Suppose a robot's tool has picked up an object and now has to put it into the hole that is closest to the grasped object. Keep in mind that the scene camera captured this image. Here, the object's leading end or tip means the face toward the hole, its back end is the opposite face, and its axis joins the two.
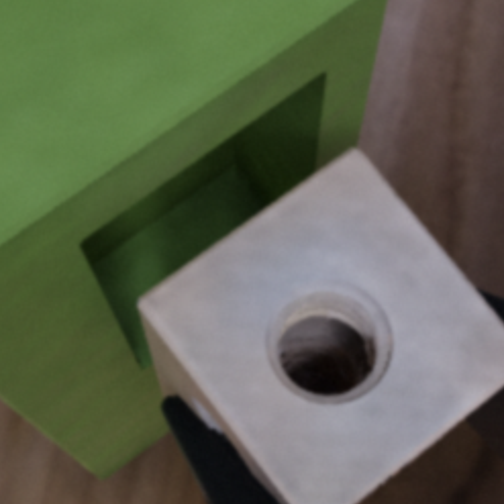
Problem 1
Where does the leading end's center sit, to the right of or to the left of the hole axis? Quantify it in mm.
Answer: left, 1.2 mm

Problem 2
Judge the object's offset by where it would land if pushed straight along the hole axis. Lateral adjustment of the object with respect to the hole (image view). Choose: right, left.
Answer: Right

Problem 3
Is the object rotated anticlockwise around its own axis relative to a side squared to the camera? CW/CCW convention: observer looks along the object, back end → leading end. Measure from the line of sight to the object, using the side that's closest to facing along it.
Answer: no

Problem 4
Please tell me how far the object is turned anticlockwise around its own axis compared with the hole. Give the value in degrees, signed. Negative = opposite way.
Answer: -1.5

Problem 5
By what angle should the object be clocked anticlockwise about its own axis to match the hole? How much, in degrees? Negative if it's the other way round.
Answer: +1.5

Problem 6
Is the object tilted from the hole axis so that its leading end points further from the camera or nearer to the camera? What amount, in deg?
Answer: nearer, 0.8°

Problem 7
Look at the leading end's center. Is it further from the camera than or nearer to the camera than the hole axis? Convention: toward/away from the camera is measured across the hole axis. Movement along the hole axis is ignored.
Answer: further

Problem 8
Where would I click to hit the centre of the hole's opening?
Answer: [217, 248]

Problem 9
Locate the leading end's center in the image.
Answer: [243, 296]

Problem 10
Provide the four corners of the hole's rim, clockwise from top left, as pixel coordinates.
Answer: [78, 243], [327, 69], [304, 252], [142, 371]

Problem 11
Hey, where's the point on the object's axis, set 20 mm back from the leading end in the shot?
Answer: [338, 417]

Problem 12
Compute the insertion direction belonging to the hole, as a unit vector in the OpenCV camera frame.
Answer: [-0.62, -0.77, 0.16]

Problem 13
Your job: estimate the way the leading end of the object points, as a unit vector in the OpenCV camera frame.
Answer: [-0.62, -0.77, 0.15]

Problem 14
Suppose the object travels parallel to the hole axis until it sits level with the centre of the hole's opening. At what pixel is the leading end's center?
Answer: [216, 262]
